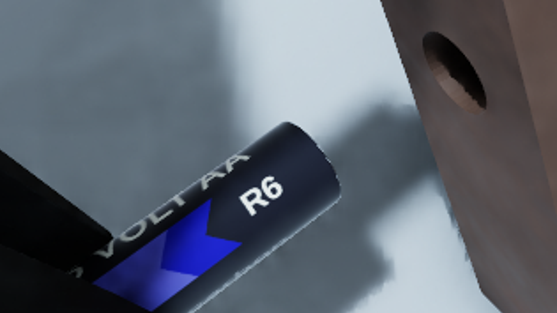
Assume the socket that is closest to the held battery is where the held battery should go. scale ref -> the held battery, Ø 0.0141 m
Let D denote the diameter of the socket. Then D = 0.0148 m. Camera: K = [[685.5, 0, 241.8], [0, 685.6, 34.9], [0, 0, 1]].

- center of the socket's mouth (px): [453, 73]
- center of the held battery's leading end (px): [312, 158]
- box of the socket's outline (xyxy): [422, 31, 486, 114]
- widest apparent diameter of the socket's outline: 98 px
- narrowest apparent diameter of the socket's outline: 37 px
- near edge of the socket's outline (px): [470, 62]
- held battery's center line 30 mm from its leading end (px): [141, 284]
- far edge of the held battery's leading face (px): [301, 166]
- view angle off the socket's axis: 68°
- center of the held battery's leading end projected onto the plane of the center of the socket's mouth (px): [452, 72]
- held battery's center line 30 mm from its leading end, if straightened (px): [134, 268]
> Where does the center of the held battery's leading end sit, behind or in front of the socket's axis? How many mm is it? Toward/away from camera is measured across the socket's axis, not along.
behind, 0.3 mm
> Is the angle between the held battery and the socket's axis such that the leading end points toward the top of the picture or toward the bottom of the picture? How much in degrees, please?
up, 4°
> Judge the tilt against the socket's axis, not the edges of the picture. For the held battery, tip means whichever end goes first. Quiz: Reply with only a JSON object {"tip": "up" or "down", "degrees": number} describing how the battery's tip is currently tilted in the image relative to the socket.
{"tip": "up", "degrees": 4}
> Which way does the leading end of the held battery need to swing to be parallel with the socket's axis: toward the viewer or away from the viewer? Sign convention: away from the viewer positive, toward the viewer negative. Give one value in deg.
-9
